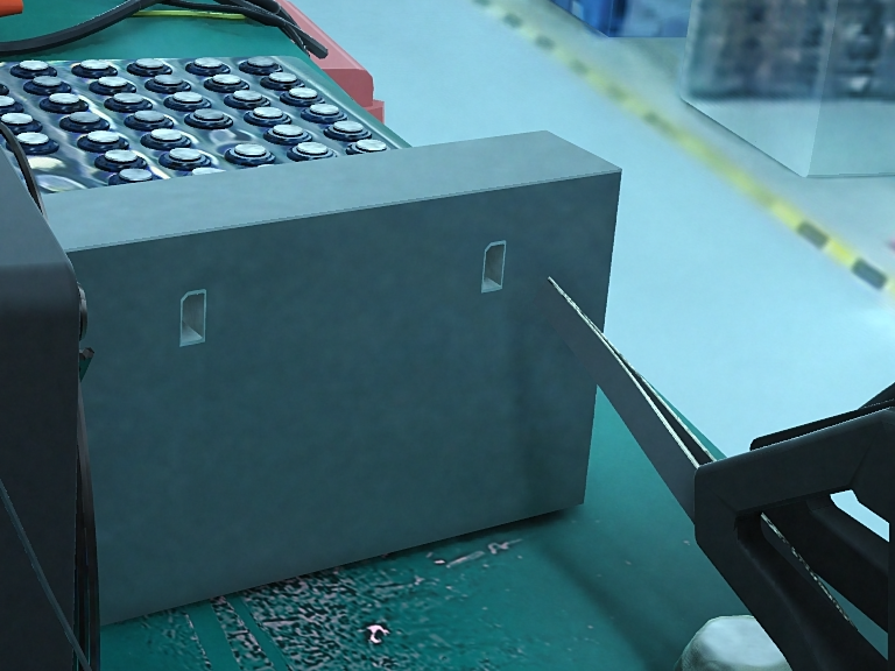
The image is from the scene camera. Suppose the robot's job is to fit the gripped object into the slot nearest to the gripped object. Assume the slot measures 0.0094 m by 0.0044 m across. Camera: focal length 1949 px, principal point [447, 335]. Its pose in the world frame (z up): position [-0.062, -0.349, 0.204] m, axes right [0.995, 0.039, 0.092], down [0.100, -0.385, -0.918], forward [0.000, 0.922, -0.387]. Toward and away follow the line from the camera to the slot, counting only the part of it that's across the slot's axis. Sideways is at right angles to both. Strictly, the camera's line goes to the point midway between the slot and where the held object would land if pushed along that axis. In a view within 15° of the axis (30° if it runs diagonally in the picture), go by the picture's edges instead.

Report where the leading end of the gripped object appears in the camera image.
[540, 288]

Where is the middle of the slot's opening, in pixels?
[493, 266]

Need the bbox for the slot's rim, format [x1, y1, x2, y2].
[483, 243, 504, 289]

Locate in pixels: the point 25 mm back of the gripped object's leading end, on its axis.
[608, 375]

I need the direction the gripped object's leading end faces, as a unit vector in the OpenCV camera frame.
[-0.49, -0.68, 0.55]

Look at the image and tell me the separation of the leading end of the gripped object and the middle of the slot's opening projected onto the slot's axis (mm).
16.6 mm

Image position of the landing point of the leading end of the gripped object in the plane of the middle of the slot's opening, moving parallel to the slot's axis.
[493, 259]

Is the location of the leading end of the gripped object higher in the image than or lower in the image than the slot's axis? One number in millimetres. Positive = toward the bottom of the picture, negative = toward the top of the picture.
-1.3

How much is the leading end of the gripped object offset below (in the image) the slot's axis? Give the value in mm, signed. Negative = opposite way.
-1.3

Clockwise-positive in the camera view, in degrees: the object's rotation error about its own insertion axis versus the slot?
15°

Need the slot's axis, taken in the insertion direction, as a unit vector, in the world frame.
[-0.57, 0.82, 0.00]

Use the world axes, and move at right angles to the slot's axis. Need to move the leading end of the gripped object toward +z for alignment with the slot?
No

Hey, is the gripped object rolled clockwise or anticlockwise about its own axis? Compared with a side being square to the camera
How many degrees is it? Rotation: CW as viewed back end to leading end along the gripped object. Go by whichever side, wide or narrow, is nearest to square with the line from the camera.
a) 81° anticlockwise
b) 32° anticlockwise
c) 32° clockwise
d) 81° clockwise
b

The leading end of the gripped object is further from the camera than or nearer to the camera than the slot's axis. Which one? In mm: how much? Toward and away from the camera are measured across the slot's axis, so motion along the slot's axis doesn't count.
Nearer, 1.0 mm

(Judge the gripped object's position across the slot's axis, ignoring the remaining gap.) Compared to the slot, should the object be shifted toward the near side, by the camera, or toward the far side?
Toward the far side, 1.0 mm.

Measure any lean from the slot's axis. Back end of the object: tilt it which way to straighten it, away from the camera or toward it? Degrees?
Toward the camera, 13°

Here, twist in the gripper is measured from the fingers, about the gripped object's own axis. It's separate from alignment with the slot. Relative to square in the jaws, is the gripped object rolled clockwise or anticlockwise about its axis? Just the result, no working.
Clockwise

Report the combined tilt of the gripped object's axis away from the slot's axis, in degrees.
21°
